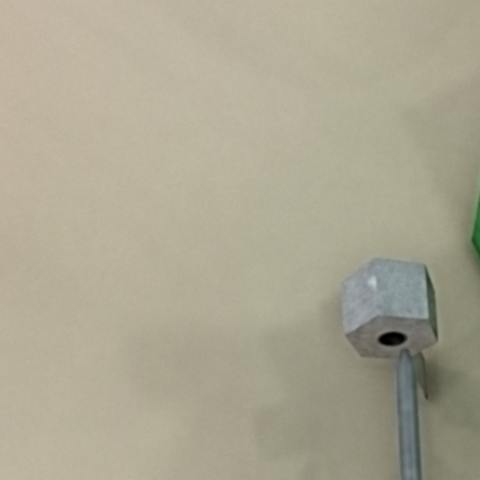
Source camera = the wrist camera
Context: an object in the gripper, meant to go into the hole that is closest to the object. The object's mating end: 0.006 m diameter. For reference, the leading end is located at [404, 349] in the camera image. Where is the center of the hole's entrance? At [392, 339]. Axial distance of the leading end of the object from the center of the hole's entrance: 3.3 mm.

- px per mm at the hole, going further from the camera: 1.8
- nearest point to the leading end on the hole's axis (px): [393, 350]
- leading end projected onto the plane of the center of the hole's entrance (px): [403, 338]
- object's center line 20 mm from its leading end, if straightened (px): [409, 419]
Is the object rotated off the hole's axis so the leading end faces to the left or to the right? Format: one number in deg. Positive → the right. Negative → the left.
1
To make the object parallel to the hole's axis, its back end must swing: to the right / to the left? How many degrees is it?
1 degree right
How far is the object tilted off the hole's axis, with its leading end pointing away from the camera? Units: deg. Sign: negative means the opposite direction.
2
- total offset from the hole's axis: 3.2 mm
